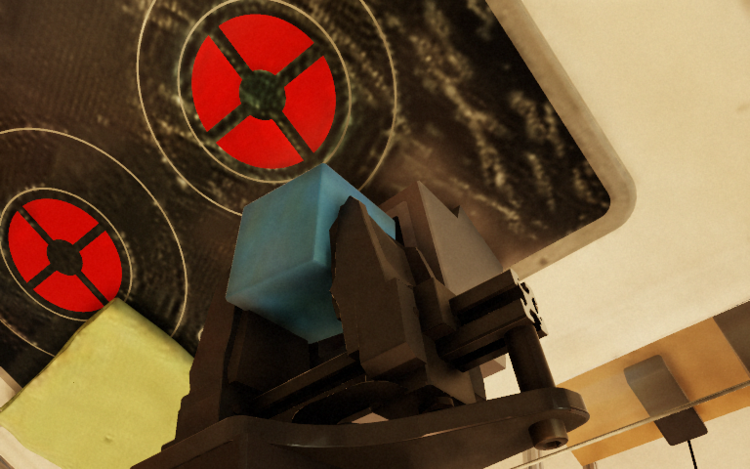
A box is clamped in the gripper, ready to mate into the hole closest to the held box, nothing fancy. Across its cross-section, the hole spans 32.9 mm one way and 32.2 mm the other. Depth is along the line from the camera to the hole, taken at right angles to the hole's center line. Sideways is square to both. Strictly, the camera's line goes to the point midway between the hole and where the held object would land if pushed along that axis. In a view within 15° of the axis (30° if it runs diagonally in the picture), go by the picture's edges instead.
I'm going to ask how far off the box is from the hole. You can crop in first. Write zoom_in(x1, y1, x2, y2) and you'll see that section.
zoom_in(190, 110, 490, 410)
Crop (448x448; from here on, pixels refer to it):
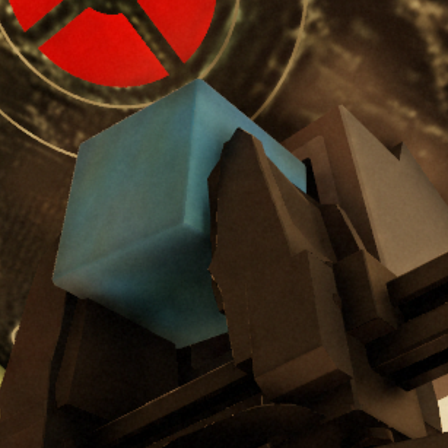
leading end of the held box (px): (243, 258)
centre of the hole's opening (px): (252, 260)
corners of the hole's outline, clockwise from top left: (182, 234), (310, 155), (340, 292), (192, 371)
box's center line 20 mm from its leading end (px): (169, 208)
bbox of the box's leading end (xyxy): [177, 165, 311, 352]
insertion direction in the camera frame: [0.60, 0.48, 0.64]
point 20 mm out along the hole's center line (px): (180, 211)
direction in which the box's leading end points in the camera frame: [0.61, 0.48, 0.63]
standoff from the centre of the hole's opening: 2.3 mm
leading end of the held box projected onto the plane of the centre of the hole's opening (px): (251, 263)
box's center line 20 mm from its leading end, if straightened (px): (170, 208)
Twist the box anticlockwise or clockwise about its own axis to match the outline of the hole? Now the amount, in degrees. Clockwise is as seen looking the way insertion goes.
10° anticlockwise
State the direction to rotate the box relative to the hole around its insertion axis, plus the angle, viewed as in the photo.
counterclockwise, 10°
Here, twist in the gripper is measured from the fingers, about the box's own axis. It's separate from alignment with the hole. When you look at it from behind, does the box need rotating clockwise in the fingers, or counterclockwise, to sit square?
counterclockwise
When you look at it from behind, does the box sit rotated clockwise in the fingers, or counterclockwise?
clockwise
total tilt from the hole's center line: 0°
